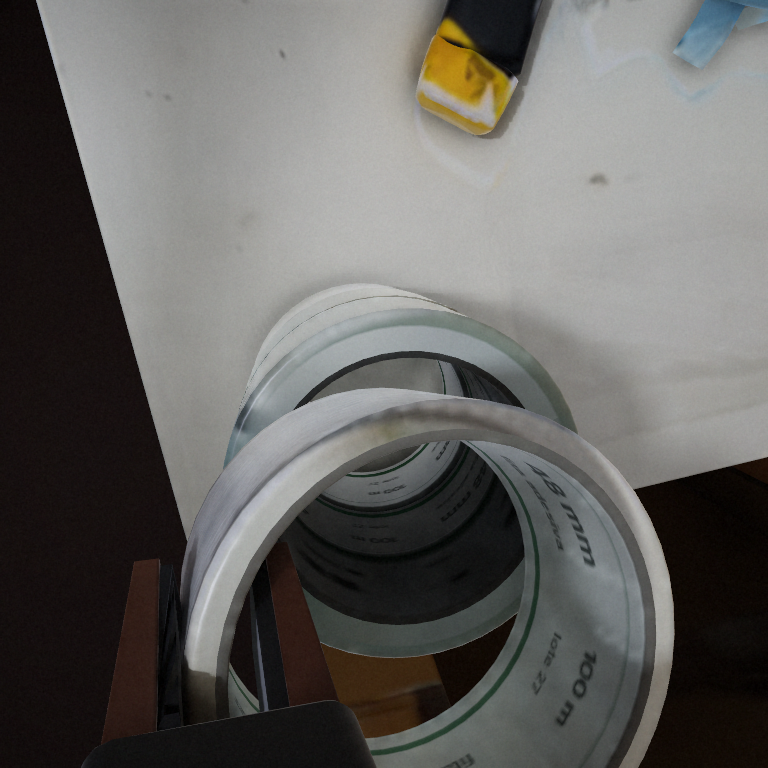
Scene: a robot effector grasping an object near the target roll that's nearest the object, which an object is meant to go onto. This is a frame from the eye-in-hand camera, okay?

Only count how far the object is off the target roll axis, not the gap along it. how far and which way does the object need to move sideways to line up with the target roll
15 mm right

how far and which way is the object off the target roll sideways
15 mm left

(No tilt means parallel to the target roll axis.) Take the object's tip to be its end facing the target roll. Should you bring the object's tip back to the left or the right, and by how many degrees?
The right, 11°

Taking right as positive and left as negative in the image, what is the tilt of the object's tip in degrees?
-11°

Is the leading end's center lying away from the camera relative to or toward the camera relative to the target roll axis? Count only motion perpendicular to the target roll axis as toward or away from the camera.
Away

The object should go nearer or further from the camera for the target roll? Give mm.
Nearer, 3 mm.

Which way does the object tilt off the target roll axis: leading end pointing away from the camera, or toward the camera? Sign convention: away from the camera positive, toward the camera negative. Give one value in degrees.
+5

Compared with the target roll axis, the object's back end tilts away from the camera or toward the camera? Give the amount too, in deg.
Toward, 5°
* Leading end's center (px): (378, 578)
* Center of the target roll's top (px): (408, 493)
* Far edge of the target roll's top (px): (462, 648)
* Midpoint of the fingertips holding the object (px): (216, 607)

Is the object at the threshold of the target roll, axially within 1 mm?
No
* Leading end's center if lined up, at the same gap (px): (433, 545)
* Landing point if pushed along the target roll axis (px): (363, 520)
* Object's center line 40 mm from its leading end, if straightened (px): (404, 679)
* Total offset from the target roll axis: 15 mm
